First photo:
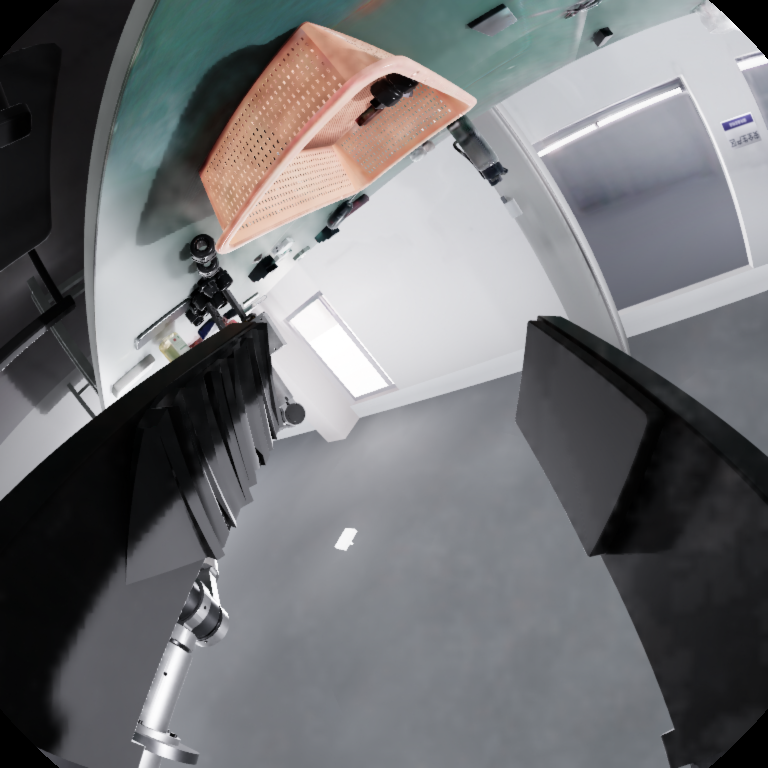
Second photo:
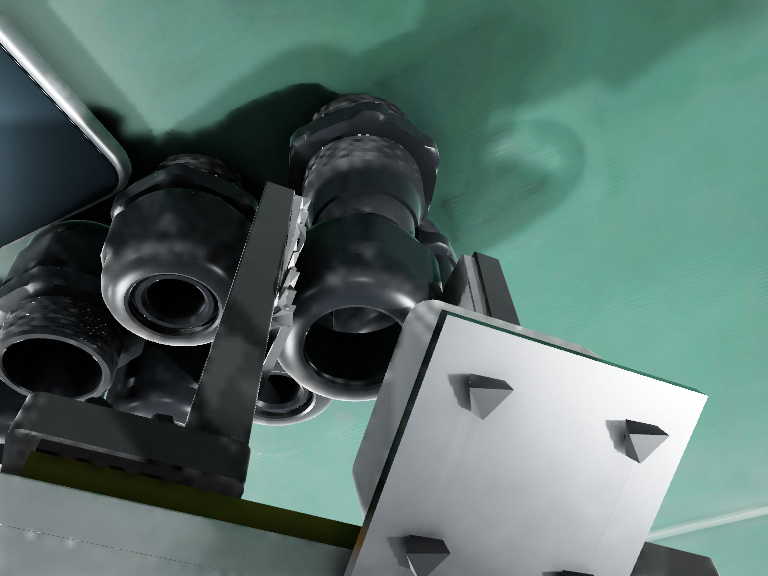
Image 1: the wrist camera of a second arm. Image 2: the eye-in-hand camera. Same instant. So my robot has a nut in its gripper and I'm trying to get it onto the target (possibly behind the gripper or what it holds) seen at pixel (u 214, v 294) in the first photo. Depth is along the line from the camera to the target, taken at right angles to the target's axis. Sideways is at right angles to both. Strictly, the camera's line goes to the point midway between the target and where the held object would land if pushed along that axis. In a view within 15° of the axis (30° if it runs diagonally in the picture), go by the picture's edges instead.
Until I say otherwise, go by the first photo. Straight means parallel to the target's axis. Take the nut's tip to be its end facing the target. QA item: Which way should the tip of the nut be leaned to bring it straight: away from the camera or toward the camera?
The tip should be leaned 6° toward the camera.
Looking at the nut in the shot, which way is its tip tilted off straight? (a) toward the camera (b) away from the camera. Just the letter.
b
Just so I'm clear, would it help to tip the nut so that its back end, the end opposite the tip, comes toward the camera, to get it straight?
No
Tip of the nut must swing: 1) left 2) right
1
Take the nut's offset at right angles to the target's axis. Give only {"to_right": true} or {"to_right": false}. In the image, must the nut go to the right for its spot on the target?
{"to_right": false}
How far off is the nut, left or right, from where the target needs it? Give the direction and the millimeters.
1.9 mm right
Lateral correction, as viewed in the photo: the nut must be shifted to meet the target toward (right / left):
Left
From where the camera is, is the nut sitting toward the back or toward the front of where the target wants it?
back
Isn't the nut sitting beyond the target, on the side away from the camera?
Yes
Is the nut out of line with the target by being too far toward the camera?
No
